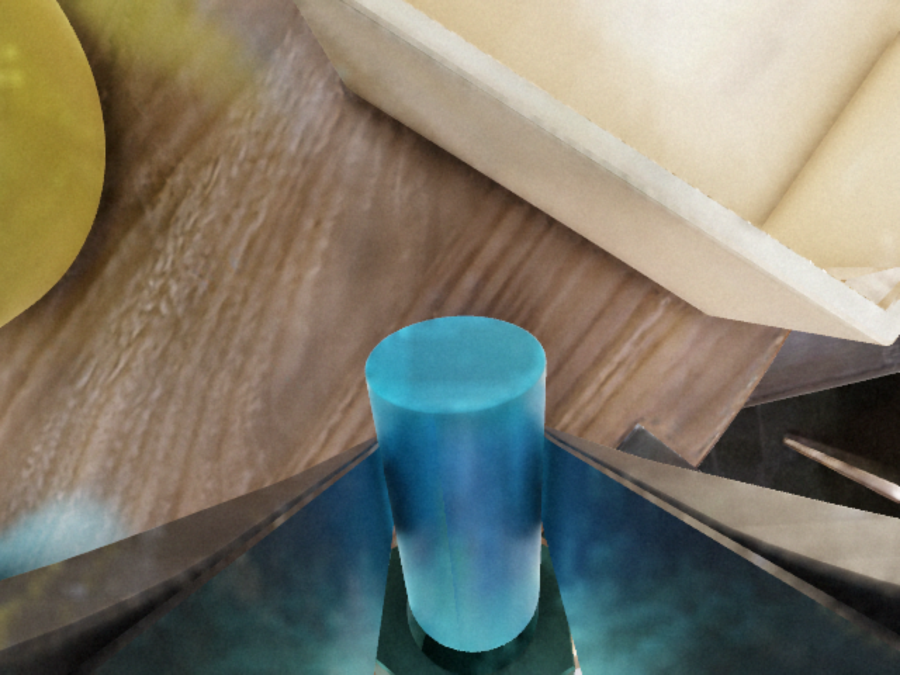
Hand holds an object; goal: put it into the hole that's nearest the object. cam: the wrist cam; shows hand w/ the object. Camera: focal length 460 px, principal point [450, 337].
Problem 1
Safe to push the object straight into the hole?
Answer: Not yet. Swing the object's tail end 4° to the near side, pivoting on its leading end. Move the object 0.001 m left. Then slide it straight in.
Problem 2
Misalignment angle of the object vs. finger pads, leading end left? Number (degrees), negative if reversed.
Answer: -1
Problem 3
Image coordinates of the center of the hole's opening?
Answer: [471, 600]
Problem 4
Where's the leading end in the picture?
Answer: [472, 583]
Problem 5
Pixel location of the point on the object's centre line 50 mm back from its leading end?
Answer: [458, 402]
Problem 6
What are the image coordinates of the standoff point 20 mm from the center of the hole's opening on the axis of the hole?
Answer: [466, 549]
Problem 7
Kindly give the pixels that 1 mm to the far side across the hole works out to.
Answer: 4.4
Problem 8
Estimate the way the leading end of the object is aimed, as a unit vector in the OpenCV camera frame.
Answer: [0.07, 0.88, 0.48]
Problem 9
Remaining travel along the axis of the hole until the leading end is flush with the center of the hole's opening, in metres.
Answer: 0.007 m
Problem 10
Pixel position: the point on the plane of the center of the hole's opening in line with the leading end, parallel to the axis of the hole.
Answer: [474, 599]
